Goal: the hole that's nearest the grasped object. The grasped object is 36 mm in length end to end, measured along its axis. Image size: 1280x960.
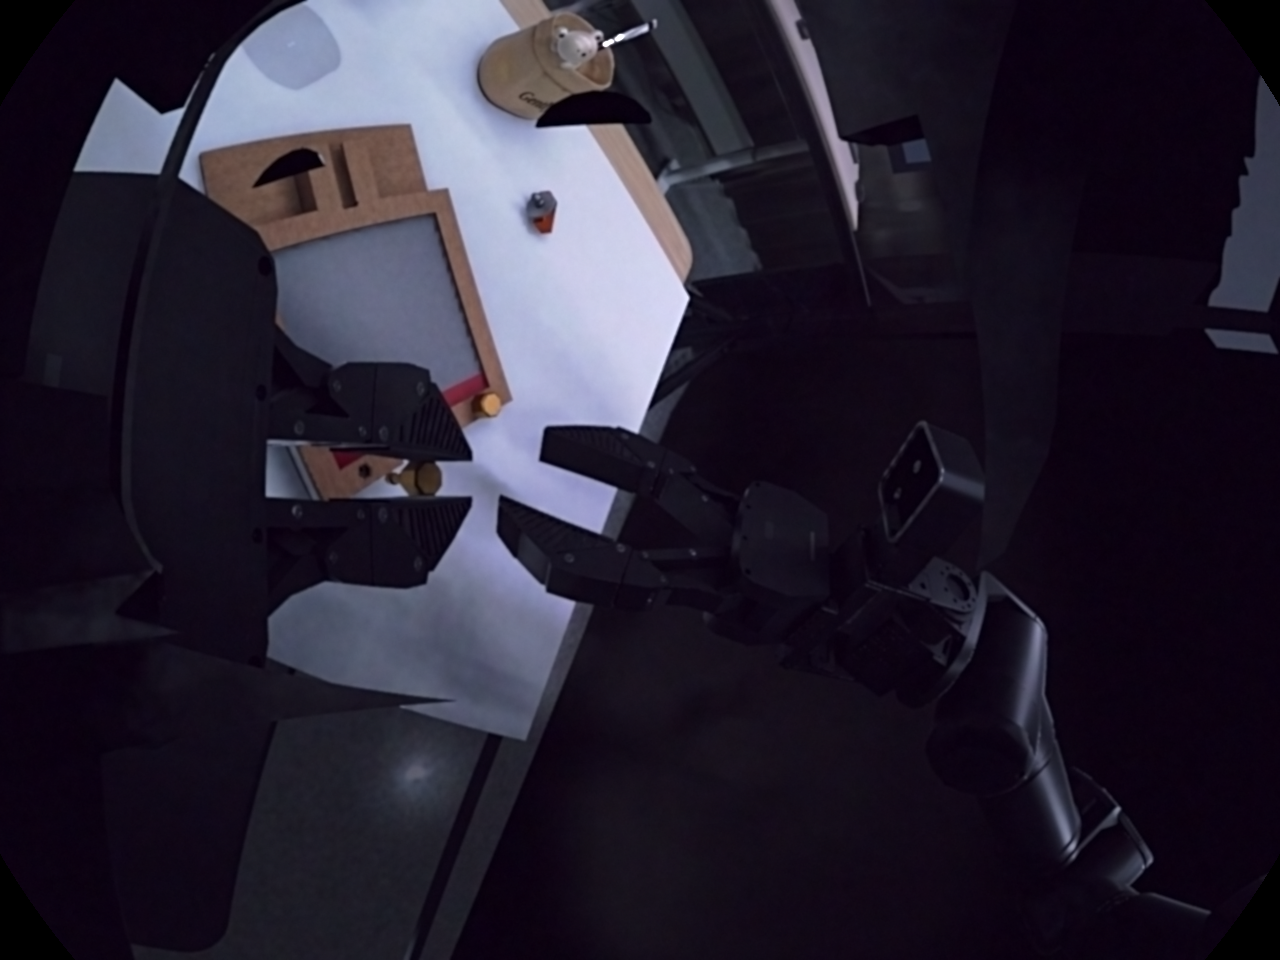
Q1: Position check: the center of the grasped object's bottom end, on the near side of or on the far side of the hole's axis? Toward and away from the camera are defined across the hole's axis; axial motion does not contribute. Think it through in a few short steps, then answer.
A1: Leading end at (386, 478), hole at (365, 471)
Gap along the axis ≈ 30.0 mm
Pushed straight in, it lands at (360, 477)
Its miss has a component of 4.5 px to the near side
Scale that way ≈ 1.66 px/mm
Offset = 4.5 / 1.66 = 2.7 mm
So: Near side
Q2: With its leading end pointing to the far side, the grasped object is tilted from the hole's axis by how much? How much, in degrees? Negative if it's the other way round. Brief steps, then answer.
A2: Leading end at (386, 478)
30 mm back along its center line: (421, 478)
If it were straight, that would be at (418, 480)
The difference has a component of 3.3 px to the far side
At about 1.92 px/mm, that's 3.3 / 1.92 = 1.7 mm
Its back end leans asin(1.7 / 30) = 3° that way, so its leading end points to the near side
So: -3
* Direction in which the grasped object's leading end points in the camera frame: [-0.86, 0.00, 0.50]
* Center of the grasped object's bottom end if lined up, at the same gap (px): (391, 472)
